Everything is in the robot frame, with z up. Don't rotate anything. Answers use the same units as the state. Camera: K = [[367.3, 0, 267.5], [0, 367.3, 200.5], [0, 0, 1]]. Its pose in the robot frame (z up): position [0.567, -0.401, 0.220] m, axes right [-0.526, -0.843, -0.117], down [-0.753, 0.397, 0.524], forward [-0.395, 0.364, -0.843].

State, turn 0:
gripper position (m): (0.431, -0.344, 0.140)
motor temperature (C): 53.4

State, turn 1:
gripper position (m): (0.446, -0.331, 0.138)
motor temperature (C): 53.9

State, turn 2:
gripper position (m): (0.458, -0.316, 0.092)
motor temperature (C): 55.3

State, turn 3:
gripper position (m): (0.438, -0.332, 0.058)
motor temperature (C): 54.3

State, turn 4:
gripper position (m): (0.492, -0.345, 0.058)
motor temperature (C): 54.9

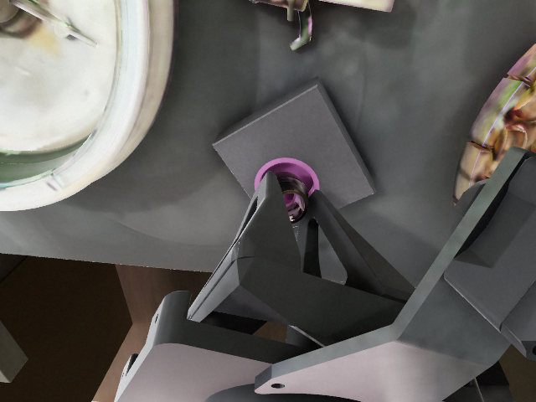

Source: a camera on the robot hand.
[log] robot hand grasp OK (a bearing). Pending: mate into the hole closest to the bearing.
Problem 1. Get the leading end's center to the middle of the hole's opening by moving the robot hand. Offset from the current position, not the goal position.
(-0.001, -0.002, -0.006)
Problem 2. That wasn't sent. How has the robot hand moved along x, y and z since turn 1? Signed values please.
(0.046, -0.014, -0.080)
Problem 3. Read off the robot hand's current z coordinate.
0.058 m
